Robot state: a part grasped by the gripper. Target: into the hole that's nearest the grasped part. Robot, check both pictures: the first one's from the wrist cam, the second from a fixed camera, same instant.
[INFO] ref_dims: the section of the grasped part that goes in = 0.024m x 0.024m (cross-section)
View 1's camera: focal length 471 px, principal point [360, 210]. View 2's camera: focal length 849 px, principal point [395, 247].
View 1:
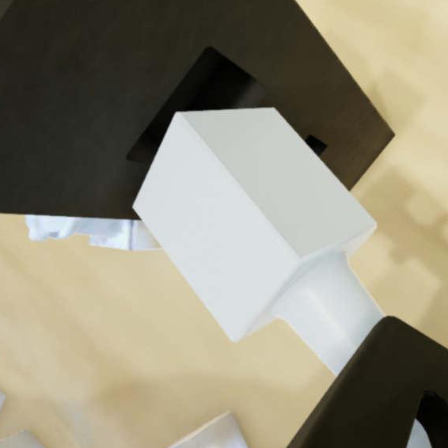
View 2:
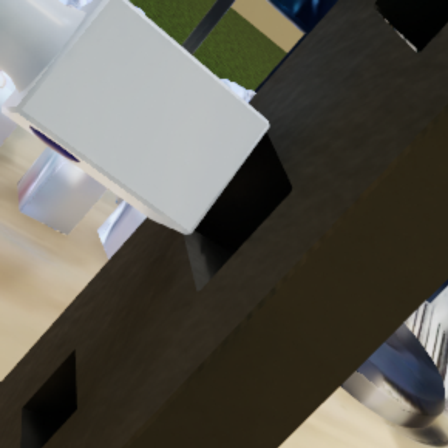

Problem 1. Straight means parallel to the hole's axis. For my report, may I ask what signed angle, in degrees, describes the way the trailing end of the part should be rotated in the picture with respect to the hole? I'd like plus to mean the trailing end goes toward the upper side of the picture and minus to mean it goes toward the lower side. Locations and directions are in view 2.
-4°
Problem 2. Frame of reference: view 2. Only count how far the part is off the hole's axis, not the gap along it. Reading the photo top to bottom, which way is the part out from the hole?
Toward the top
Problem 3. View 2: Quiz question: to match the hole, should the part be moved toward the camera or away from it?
Toward it
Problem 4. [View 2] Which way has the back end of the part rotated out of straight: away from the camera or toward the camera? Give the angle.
Away from the camera, 6°
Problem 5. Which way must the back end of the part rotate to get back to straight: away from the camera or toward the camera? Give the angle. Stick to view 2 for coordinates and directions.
Toward the camera, 6°
